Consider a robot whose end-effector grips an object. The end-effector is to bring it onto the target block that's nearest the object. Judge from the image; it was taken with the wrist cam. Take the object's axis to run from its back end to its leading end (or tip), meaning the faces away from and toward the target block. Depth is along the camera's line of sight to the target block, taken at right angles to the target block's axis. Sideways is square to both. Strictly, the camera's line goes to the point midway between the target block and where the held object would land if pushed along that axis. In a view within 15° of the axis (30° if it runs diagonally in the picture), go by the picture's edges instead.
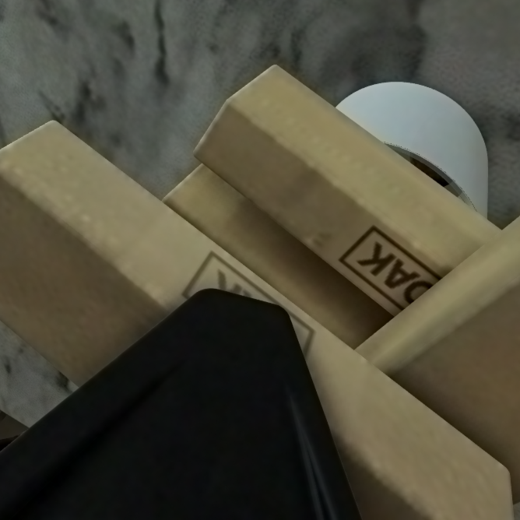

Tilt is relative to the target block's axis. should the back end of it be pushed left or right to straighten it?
left
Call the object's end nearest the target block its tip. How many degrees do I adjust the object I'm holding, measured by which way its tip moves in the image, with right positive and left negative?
2.9°
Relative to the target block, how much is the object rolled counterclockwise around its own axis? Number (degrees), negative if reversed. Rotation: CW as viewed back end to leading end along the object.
0.4
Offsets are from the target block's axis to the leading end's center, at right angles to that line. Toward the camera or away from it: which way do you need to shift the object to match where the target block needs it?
Toward
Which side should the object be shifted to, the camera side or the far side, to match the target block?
The camera side, 12.0 mm.
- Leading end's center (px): (223, 328)
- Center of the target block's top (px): (309, 207)
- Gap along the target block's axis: 21.3 mm
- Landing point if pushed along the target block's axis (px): (272, 251)
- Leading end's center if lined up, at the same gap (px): (265, 280)
